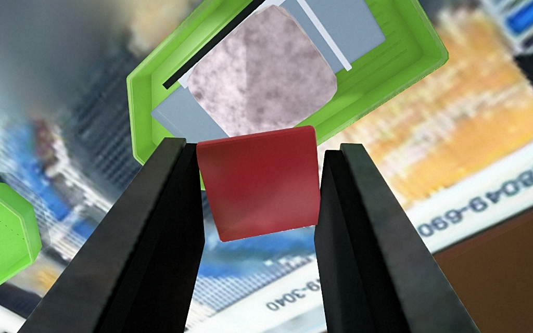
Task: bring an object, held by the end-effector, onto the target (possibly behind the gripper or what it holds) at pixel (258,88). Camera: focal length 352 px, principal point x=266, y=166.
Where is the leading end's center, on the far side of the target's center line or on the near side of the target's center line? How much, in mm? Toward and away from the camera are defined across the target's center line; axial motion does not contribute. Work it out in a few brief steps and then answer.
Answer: Leading end at x=263, y=186, target at x=258, y=88
Gap along the axis ≈ 33.9 mm
Pushed straight on, it lands at x=281, y=116
Its miss has a component of 18.0 px to the far side
Scale that way ≈ 3.39 px/mm
Offset = 18.0 / 3.39 = 5.3 mm
Answer: far side, 5.3 mm

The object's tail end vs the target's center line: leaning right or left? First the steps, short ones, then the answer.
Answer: Leading end at x=263, y=186
10 mm back along its center line: x=261, y=218
If it were straight, that would be at x=254, y=218
The difference has a component of 6.2 px right
At about 5.69 px/mm, that's 6.2 / 5.69 = 1.1 mm
Its tail end leans asin(1.1 / 10) = 6° that way, so its leading end points left
Answer: right

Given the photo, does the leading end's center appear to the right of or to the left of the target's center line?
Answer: right

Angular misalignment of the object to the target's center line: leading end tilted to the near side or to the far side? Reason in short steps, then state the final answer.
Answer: If it were straight, the object would be seen about 37° from end-on
It's seen about 35° from end-on
Its tail end leans 37 - 35 = 2° to the near side, so its leading end points to the far side
Answer: far side
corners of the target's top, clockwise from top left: x=181, y=83, x=272, y=3, x=339, y=94, x=247, y=155
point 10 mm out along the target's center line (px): x=251, y=102
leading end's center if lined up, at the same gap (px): x=229, y=150
